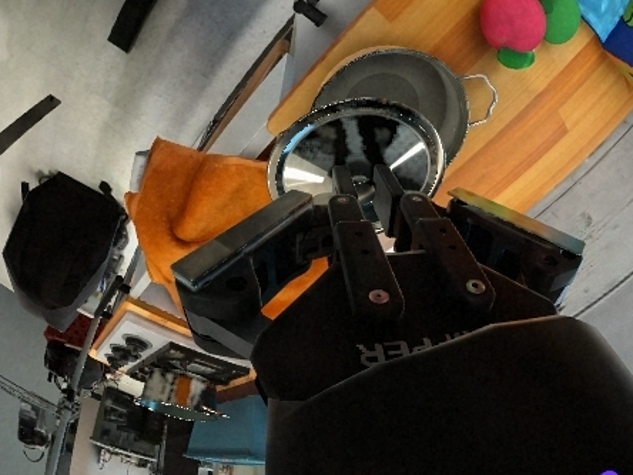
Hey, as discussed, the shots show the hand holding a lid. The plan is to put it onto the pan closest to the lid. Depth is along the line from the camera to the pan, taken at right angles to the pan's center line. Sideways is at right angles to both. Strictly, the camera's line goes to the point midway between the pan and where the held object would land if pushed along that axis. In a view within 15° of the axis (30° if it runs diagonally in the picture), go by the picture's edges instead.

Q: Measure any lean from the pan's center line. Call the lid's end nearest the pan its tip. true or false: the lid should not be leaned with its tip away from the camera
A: false
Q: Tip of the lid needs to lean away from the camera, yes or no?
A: Yes
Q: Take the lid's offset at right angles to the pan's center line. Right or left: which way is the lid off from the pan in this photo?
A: It's off to the left.
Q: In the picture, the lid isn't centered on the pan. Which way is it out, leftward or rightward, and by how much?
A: Leftward, 26.7 mm
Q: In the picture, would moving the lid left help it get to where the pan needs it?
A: No
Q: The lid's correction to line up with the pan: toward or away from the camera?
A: Toward
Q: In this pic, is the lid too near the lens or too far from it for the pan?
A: Too far
